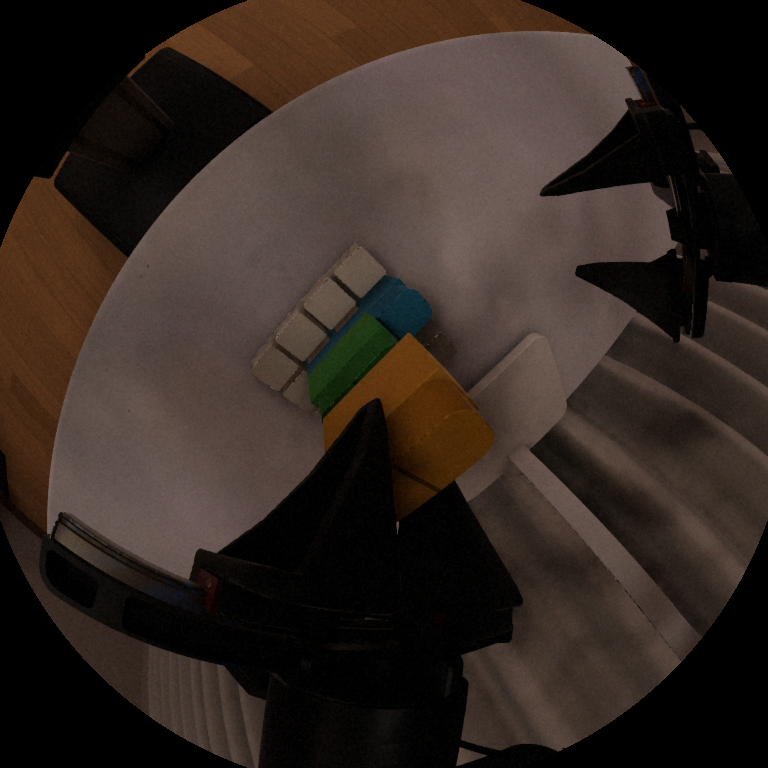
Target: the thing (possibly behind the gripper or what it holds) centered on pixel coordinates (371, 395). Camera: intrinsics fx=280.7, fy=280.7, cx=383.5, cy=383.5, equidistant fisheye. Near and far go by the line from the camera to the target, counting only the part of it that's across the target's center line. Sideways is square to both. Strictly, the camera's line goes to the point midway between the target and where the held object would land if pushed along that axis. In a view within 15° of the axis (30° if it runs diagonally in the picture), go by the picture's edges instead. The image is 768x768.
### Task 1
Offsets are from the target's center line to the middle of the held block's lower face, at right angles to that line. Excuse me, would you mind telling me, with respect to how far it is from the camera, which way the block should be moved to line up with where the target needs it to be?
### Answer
Farther from the camera

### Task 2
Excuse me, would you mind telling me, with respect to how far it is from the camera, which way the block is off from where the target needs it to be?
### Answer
Too near the camera

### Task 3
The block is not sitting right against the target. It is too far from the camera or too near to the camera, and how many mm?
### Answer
Too near to the camera, by 1.3 mm.

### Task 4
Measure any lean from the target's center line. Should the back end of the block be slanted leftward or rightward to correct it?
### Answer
It should be slanted rightward.

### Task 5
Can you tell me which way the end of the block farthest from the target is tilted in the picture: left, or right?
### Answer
Left

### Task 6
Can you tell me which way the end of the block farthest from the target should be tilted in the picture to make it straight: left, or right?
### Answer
Right

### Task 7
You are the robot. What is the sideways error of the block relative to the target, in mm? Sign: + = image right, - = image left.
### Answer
+5.8 mm

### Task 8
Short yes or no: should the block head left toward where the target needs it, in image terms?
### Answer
Yes

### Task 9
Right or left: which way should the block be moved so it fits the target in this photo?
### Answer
left
